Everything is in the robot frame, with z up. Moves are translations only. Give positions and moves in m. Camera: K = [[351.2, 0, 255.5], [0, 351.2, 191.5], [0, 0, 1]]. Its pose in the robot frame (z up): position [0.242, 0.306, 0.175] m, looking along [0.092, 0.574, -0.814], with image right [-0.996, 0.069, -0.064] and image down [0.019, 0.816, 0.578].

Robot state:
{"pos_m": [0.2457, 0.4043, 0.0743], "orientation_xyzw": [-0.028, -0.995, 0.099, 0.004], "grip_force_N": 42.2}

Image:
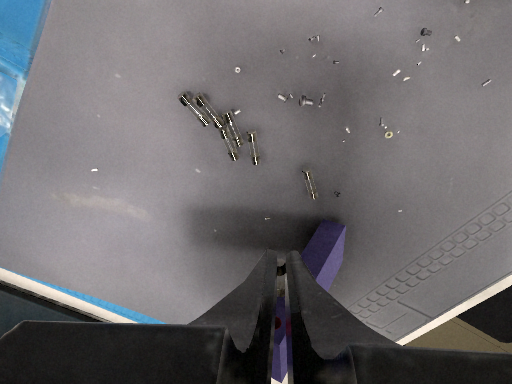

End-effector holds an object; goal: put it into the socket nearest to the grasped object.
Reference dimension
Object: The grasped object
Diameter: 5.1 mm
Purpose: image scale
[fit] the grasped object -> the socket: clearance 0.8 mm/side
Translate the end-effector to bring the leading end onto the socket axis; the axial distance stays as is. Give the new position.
[0.2493, 0.4043, 0.0797]
